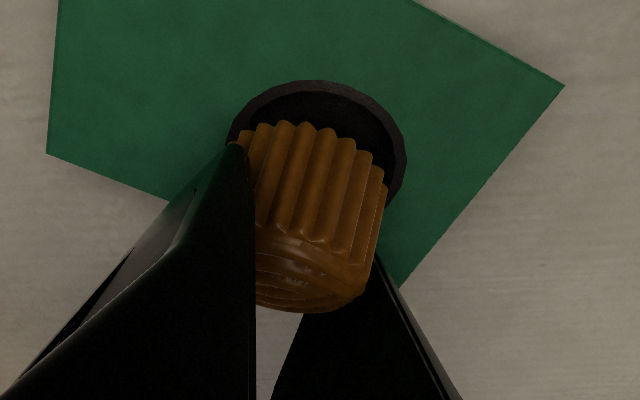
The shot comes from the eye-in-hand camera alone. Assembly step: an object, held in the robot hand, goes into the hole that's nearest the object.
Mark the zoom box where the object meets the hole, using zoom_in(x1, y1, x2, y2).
zoom_in(110, 0, 460, 350)
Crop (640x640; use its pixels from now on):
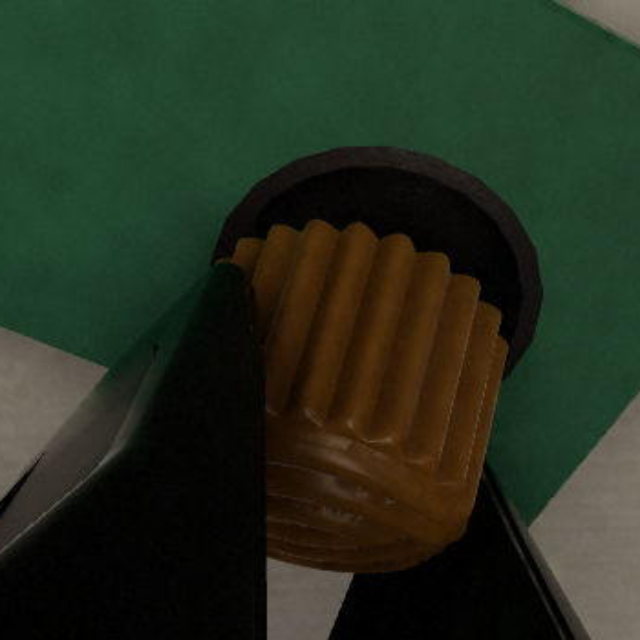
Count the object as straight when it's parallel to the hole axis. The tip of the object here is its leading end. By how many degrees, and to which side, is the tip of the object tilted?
6° to the right
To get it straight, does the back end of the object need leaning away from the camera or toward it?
Toward the camera
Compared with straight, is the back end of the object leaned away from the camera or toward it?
Away from the camera
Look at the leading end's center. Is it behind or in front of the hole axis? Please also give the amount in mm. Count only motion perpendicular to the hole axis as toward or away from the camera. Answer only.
behind, 0.4 mm
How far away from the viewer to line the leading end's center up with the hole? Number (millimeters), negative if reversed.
-0.4
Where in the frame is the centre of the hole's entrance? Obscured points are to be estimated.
[374, 301]
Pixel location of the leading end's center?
[355, 330]
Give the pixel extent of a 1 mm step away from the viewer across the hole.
8.4
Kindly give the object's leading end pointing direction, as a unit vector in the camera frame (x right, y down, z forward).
[0.19, -0.75, 0.64]
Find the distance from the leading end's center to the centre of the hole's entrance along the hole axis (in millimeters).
5.9 mm
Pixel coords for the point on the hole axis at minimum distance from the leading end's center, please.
[371, 329]
